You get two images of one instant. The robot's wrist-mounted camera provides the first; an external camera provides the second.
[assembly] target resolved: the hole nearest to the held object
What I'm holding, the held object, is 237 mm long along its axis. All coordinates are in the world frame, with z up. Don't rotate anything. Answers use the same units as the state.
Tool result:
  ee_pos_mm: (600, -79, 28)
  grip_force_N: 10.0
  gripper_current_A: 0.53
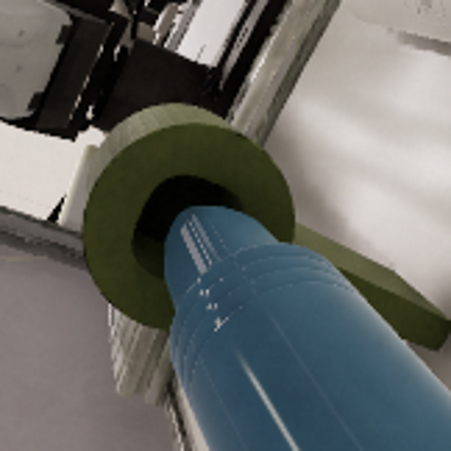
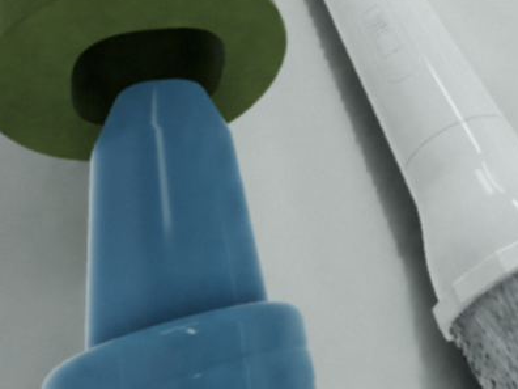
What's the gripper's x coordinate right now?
600
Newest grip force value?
10.0 N
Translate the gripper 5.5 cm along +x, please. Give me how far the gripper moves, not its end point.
(55, 0, 0)
